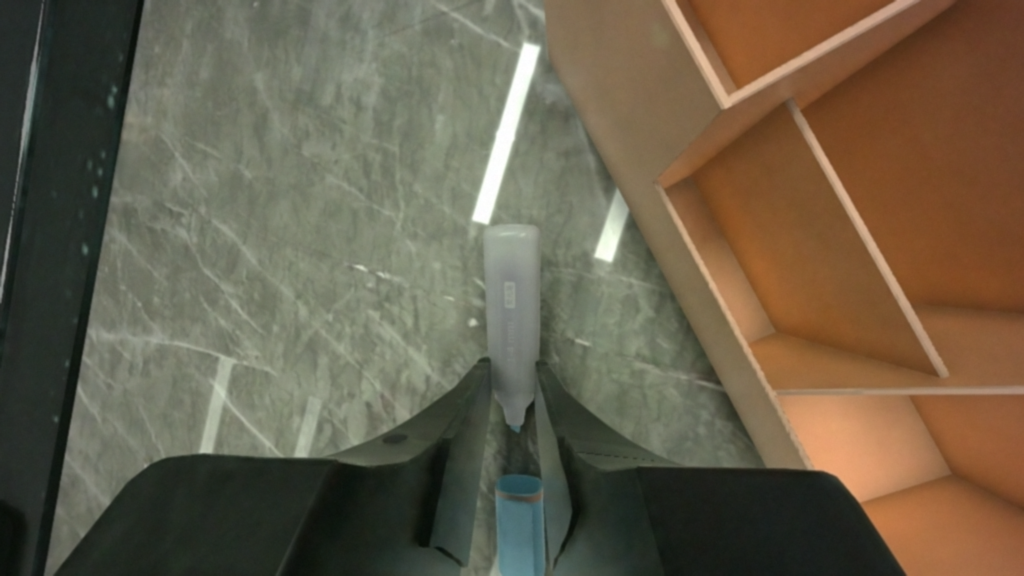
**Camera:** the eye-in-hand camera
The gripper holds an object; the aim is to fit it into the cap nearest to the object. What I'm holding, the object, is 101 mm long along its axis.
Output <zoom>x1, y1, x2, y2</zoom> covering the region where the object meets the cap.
<zoom>440, 370, 610, 540</zoom>
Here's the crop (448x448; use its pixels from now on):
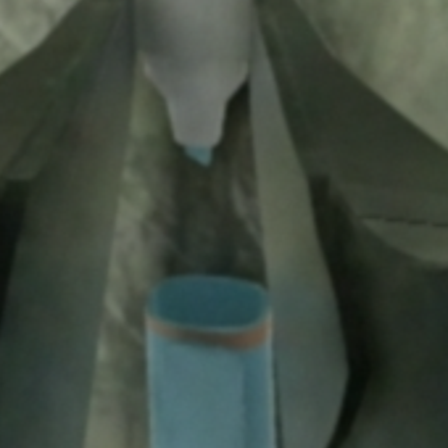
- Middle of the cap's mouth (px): (208, 302)
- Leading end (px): (202, 161)
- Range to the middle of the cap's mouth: 18.2 cm
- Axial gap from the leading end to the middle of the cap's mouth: 26 mm
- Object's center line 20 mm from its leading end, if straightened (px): (198, 57)
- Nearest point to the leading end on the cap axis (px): (203, 167)
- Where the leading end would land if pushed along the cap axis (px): (207, 294)

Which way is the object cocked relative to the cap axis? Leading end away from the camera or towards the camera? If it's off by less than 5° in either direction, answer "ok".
Away

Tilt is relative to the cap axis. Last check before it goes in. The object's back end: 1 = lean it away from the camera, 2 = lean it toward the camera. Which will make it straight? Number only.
1
